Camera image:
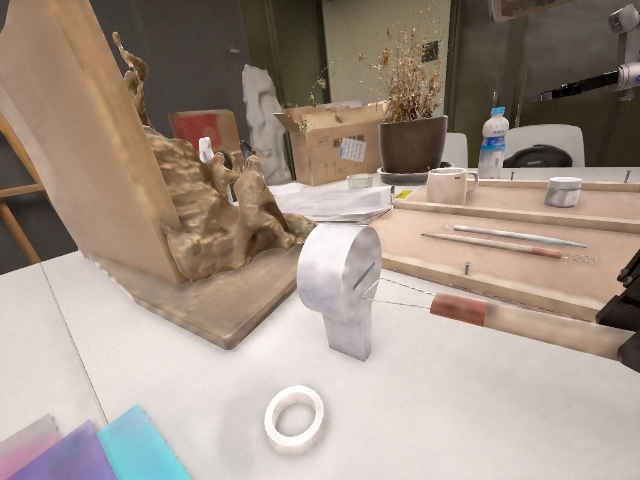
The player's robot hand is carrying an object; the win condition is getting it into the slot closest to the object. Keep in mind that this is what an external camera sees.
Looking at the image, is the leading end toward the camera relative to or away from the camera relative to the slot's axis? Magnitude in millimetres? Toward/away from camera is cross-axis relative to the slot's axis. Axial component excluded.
Unclear from this view: somewhere between 0 mm and 10 mm away. A closer look or another angle would help.
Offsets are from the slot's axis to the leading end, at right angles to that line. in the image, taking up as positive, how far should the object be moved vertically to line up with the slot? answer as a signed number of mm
+9 mm
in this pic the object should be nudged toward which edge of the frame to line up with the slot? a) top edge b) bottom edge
a
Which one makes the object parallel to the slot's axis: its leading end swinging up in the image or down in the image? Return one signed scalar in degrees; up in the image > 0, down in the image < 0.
0
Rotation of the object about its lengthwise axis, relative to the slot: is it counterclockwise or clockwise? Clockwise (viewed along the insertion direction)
clockwise
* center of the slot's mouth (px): (364, 274)
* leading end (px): (370, 287)
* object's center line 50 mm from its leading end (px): (434, 302)
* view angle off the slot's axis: 69°
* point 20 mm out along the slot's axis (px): (387, 279)
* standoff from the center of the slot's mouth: 6 mm
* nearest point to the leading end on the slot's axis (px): (371, 276)
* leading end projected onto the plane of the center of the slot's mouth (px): (364, 285)
